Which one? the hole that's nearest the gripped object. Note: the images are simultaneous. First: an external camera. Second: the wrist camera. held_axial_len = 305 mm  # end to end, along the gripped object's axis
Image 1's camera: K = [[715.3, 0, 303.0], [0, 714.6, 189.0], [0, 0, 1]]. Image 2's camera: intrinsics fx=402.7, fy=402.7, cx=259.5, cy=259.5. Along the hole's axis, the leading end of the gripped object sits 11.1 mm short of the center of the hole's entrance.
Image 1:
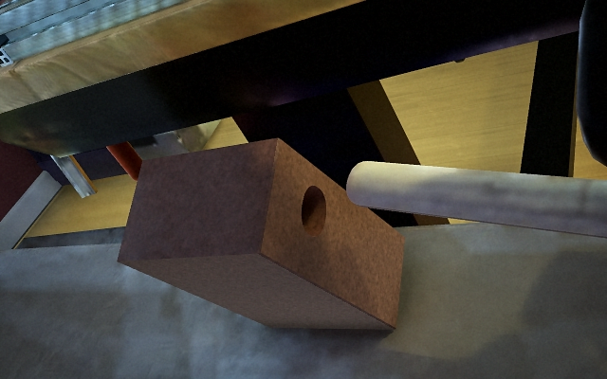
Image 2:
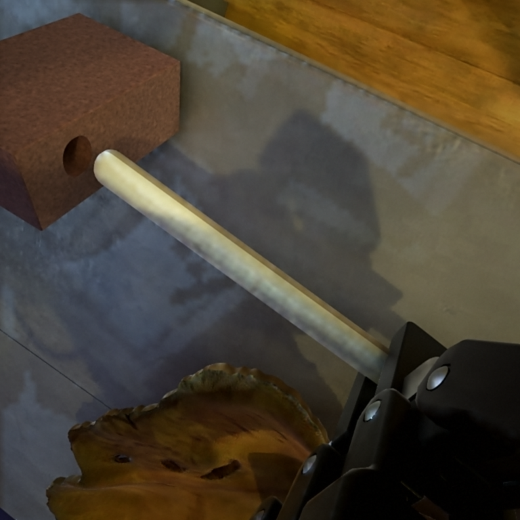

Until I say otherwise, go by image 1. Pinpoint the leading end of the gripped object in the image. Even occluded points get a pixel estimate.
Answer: (351,182)
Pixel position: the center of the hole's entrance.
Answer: (314,211)
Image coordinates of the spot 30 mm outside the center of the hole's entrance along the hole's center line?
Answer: (424,200)
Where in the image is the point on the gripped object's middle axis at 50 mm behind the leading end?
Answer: (559,204)
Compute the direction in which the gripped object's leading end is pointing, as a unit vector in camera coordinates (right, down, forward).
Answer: [-0.80, -0.09, 0.60]
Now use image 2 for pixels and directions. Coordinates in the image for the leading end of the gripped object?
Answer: (99,160)
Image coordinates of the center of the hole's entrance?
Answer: (77,156)
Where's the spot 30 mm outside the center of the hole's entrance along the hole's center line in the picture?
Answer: (159,202)
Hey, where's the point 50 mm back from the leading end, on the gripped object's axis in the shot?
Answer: (245,263)
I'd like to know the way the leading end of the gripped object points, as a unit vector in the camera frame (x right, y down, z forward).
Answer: [-0.82, -0.58, 0.02]
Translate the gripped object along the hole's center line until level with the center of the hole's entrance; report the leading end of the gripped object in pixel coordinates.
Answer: (69,143)
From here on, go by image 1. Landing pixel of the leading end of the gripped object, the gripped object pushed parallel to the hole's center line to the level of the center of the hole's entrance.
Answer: (313,186)
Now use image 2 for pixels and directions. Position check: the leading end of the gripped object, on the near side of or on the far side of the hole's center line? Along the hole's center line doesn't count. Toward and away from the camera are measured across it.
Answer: Near side
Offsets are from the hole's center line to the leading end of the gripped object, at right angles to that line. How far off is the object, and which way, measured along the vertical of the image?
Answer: 2 mm toward the top
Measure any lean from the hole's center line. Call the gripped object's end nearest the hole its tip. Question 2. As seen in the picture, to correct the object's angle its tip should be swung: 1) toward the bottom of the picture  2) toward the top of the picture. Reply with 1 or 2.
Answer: 1
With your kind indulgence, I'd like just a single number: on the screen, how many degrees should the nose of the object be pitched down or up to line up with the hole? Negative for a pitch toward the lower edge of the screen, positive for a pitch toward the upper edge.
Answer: -6°
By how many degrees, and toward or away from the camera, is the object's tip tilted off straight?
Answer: 10 degrees, toward the camera.
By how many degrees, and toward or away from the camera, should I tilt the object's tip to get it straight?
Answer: 10 degrees, away from the camera.
